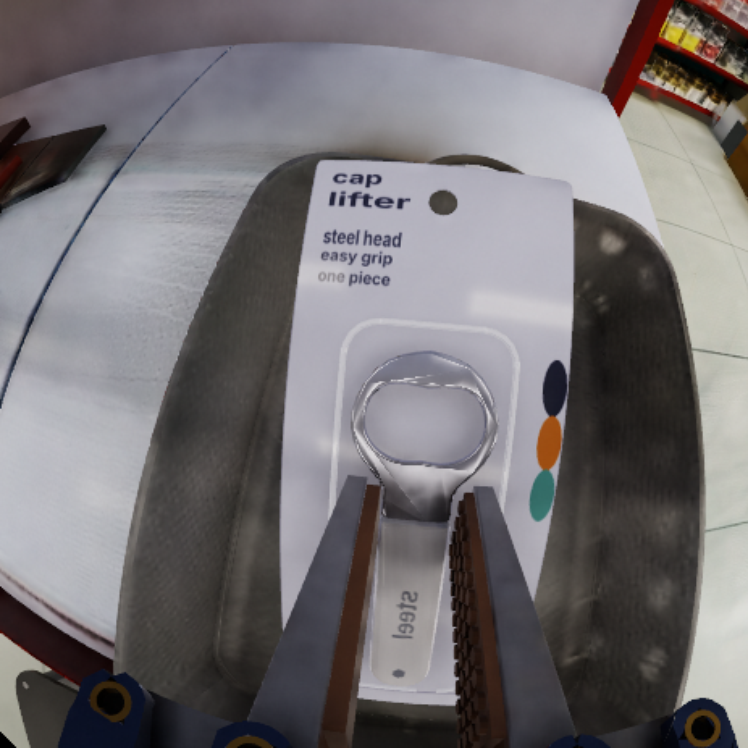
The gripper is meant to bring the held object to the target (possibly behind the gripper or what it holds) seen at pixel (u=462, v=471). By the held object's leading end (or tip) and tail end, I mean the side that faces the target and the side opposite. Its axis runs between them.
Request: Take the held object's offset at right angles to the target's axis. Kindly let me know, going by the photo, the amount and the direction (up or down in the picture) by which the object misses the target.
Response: Down, 6.5 mm
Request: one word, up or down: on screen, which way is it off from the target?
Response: down
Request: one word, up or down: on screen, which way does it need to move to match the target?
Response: up
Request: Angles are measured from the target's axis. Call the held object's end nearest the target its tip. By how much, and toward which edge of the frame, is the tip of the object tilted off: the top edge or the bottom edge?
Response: 22° toward the top edge
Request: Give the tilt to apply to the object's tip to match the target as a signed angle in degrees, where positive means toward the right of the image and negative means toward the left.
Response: -7°
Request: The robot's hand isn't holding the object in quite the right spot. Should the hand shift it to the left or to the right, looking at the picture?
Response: It should shift it to the right.
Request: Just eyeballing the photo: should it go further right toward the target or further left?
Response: It should go further right.
